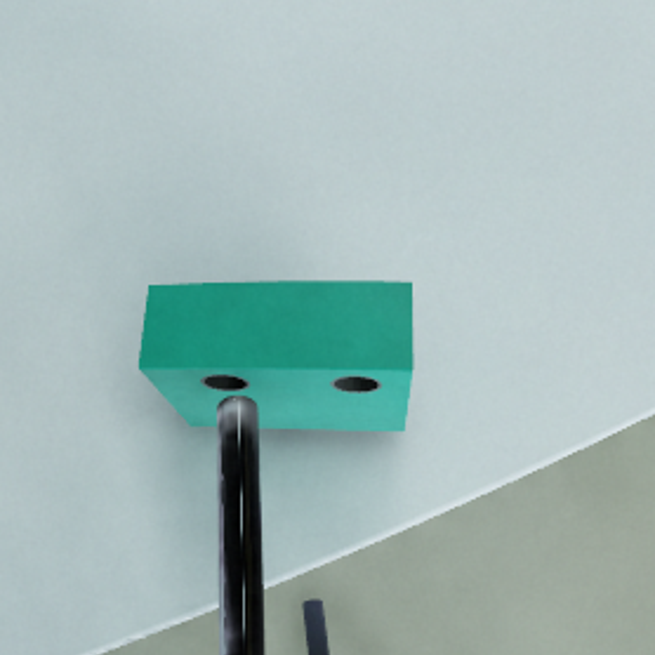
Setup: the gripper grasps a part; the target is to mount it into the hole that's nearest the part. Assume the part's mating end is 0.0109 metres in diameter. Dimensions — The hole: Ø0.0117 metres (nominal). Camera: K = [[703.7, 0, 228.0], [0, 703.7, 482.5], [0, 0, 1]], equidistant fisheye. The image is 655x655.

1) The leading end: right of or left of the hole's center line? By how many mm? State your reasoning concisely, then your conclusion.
Leading end at (237, 402), hole at (225, 383)
Gap along the axis ≈ 6.4 mm
Pushed straight in, it lands at (238, 379)
Its miss has a component of 13.3 px right
Scale that way ≈ 3.69 px/mm
Offset = 13.3 / 3.69 = 3.6 mm
Answer: 3.6 mm right
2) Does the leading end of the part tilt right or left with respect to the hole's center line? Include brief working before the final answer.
Leading end at (237, 402)
50 mm back along its center line: (240, 587)
If it were straight, that would be at (222, 591)
The difference has a component of 17.2 px right
At about 4.04 px/mm, that's 17.2 / 4.04 = 4.3 mm
Its back end leans asin(4.3 / 50) = 5° that way, so its leading end points left
Answer: left
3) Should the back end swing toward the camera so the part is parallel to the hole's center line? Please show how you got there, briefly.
If it were straight, the part would be seen about 72° from end-on
It's seen about 63° from end-on
Its back end leans 72 - 63 = 9° toward the camera, so its leading end points away from the camera
Answer: no
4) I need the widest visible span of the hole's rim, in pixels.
43
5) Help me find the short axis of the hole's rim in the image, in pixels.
14
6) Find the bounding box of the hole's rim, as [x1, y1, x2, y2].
[203, 375, 246, 390]
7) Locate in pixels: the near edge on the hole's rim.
(225, 375)
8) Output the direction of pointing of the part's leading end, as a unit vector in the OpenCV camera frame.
[-0.01, -0.94, 0.35]
